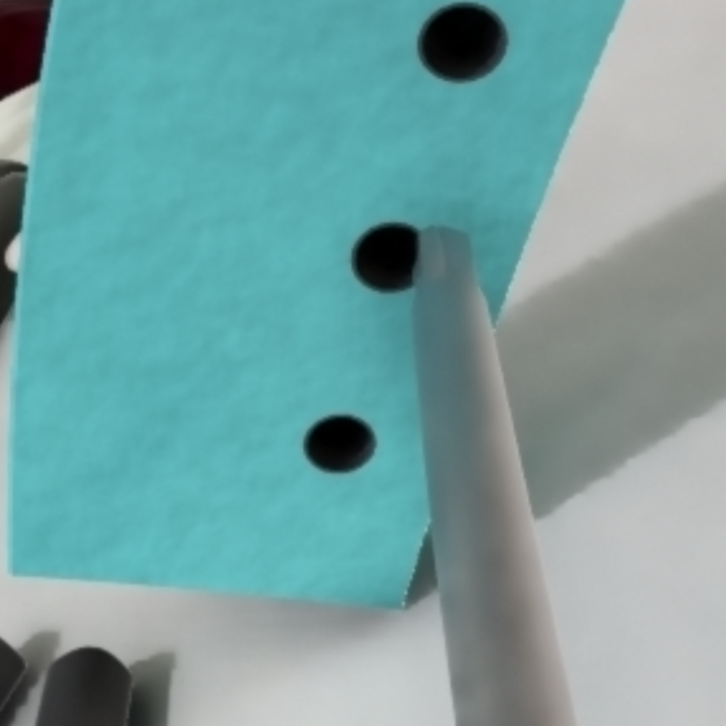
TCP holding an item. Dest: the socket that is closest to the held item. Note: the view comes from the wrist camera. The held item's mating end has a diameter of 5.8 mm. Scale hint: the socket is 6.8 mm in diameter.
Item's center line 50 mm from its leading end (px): [494, 610]
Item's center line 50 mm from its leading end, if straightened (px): [498, 625]
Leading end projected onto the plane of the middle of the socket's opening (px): [432, 196]
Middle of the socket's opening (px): [391, 258]
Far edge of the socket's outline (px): [395, 289]
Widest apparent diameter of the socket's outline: 73 px
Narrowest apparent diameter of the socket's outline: 63 px
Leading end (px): [437, 231]
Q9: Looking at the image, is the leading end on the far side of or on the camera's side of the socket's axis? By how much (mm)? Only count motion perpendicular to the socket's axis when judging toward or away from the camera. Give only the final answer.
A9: Camera's side, 5.9 mm
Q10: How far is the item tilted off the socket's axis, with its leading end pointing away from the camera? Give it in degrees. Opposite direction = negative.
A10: 1
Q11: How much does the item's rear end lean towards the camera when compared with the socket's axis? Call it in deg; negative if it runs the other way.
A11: 1
